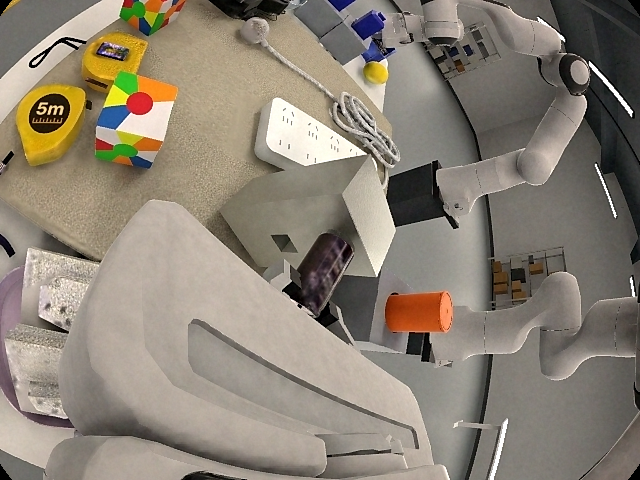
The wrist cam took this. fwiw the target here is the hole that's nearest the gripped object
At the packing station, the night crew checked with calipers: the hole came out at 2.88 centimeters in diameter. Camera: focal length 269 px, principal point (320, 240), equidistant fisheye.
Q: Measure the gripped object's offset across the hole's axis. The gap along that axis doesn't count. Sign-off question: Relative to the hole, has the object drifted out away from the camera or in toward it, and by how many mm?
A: In toward the camera, 9.4 mm

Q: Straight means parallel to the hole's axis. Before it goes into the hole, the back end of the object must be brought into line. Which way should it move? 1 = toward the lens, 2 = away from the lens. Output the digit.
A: 1

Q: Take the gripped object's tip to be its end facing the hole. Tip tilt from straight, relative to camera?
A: 12.0° toward the camera.
